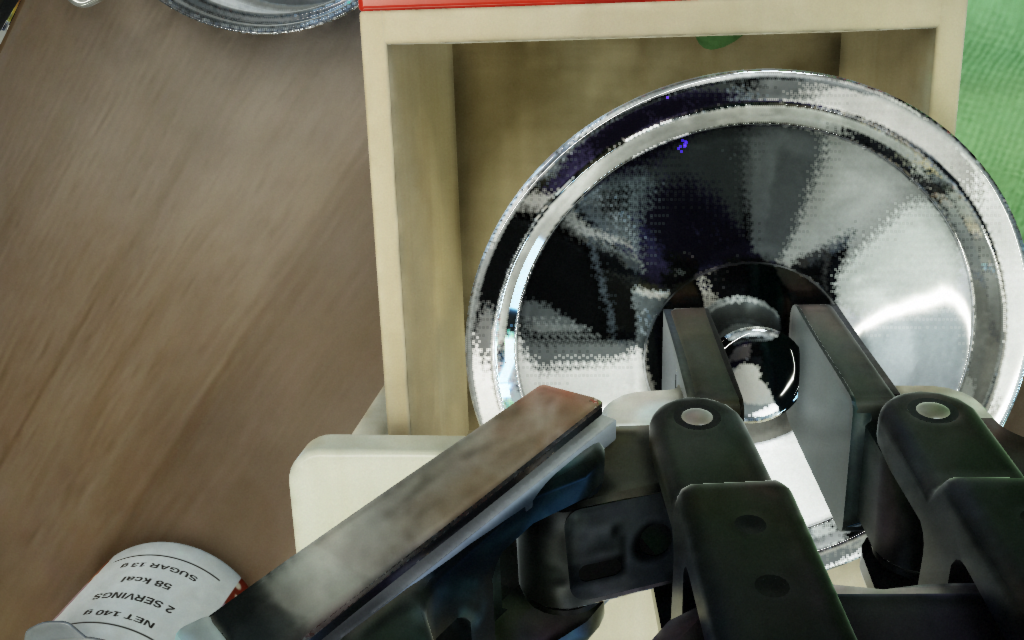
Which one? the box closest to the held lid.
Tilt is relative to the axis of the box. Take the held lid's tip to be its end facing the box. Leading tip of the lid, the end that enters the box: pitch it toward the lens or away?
Away
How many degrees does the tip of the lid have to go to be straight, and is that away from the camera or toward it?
6°, away from the camera
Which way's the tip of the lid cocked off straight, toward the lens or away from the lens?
Toward
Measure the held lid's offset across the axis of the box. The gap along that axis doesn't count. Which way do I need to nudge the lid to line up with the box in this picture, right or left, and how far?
Left, 15.3 mm
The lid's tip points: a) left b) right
a
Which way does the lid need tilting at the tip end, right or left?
Right
